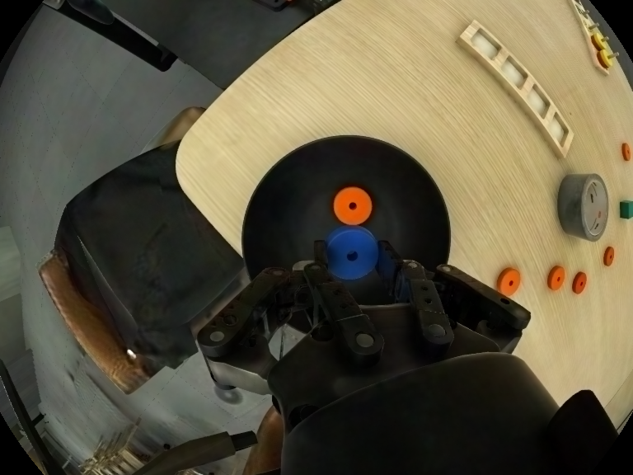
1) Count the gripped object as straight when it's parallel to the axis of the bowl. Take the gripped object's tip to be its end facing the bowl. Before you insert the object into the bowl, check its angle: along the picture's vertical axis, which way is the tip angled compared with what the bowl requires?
Up
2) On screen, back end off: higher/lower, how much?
Lower, 12.2°
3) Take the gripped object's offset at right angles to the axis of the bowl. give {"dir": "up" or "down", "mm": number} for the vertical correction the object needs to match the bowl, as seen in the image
{"dir": "down", "mm": 1.5}
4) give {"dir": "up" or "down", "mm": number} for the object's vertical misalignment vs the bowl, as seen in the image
{"dir": "up", "mm": 1.5}
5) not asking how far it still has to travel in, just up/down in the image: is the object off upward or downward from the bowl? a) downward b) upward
b
